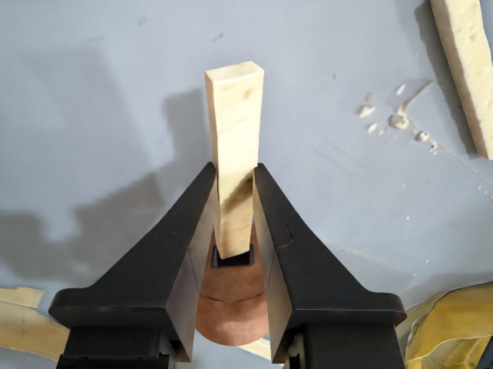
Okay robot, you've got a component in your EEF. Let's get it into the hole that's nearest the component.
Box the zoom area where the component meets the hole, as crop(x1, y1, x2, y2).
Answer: crop(170, 120, 330, 280)
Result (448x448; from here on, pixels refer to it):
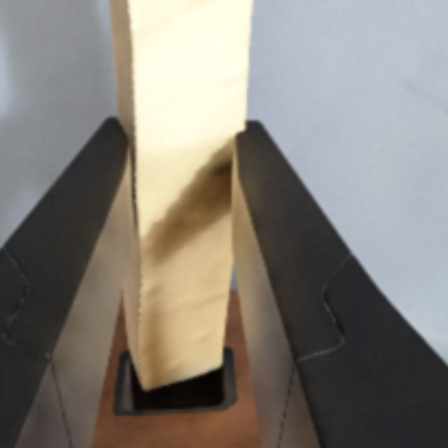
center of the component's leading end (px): (174, 359)
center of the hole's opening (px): (175, 380)
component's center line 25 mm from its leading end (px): (173, 274)
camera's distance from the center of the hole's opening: 18.5 cm
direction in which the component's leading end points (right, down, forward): [-0.03, 0.71, 0.70]
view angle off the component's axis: 35°
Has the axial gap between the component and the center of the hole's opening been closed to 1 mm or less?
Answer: no
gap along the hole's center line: 5.0 mm
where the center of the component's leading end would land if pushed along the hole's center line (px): (175, 377)
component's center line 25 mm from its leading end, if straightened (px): (169, 259)
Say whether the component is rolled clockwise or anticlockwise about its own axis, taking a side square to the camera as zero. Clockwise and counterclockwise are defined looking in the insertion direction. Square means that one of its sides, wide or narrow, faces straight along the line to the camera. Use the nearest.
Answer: anticlockwise
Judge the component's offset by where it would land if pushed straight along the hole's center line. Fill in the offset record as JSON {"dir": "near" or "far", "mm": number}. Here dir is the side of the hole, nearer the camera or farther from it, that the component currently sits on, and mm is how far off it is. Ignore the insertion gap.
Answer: {"dir": "far", "mm": 0.8}
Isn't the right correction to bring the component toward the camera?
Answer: Yes
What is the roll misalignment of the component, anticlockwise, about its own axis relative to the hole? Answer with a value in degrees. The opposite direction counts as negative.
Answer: 18
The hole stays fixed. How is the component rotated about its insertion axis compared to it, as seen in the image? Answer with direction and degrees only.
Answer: counterclockwise 18 degrees
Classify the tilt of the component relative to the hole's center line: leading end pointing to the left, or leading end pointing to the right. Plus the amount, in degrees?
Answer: left, 1°
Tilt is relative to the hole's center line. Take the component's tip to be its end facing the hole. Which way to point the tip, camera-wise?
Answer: Toward the camera.
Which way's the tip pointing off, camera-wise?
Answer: Away from the camera.
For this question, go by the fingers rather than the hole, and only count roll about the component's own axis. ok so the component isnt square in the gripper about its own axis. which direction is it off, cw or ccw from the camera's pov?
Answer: ccw
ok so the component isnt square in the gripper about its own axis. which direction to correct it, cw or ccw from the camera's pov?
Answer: cw
